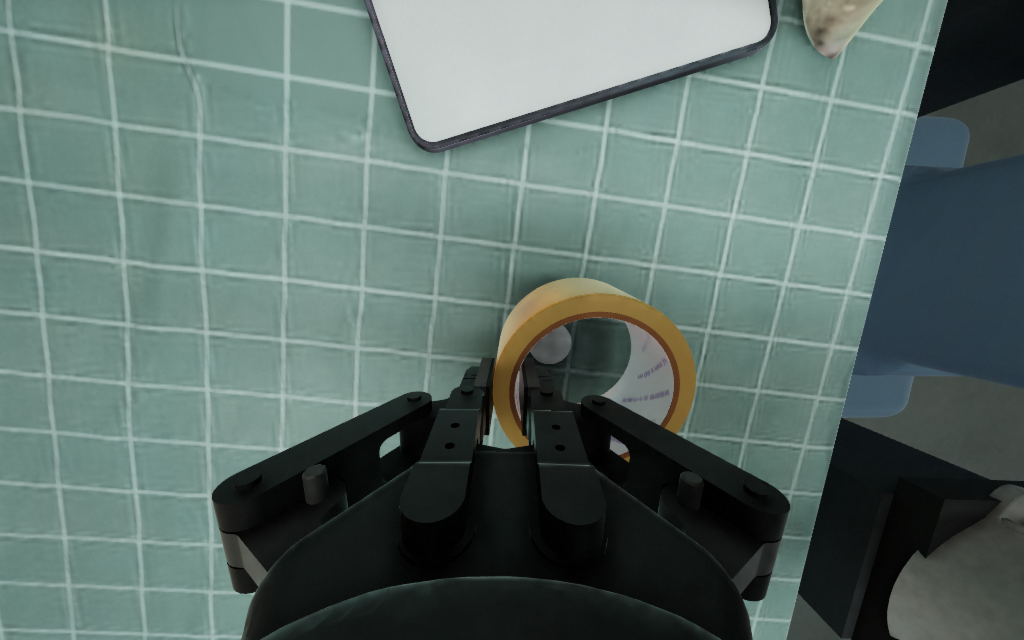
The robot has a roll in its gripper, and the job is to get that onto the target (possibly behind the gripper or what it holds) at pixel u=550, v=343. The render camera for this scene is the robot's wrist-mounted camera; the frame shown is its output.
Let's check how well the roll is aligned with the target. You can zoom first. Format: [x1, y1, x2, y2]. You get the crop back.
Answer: [470, 250, 680, 460]
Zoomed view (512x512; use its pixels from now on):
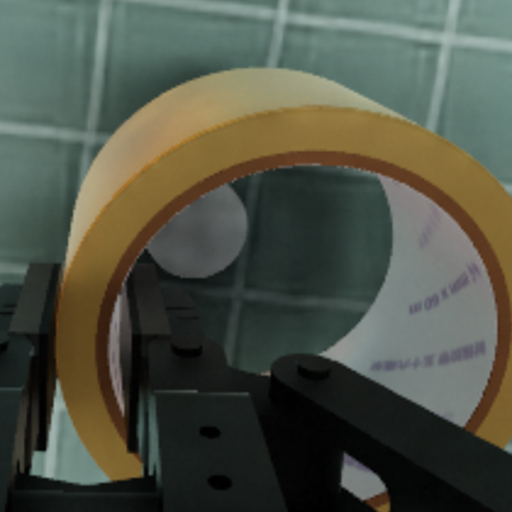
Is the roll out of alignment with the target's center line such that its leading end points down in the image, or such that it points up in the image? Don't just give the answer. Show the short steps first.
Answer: Leading end at [250, 247]
50 mm back along its center line: [296, 340]
If it were straight, that would be at [316, 312]
The difference has a component of 28.1 px down in the image
At about 4.89 px/mm, that's 28.1 / 4.89 = 5.7 mm
Its back end leans asin(5.7 / 50) = 7° that way, so its leading end points up in the image
Answer: Up
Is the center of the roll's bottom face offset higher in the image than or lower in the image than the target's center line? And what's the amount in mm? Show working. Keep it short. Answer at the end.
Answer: Leading end at [250, 247], target at [197, 228]
Gap along the axis ≈ 6.8 mm
Pushed straight on, it lands at [244, 241]
Its miss has a component of 13.1 px down in the image
Scale that way ≈ 3.61 px/mm
Offset = 13.1 / 3.61 = 3.6 mm
Answer: 3.6 mm lower
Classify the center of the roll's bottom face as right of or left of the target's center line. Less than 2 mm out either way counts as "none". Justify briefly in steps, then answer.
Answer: Leading end at [250, 247], target at [197, 228]
Gap along the axis ≈ 6.8 mm
Pushed straight on, it lands at [244, 241]
Its miss has a component of 47.3 px right
Scale that way ≈ 3.66 px/mm
Offset = 47.3 / 3.66 = 12.9 mm
Answer: Right
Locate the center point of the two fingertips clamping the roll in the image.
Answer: [90, 319]
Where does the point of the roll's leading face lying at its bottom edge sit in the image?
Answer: [242, 406]
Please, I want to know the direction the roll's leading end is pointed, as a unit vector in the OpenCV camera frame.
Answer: [0.01, -0.26, 0.96]
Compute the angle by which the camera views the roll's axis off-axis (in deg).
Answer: 24
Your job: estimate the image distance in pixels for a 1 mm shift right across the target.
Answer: 3.7
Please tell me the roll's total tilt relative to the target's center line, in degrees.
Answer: 8
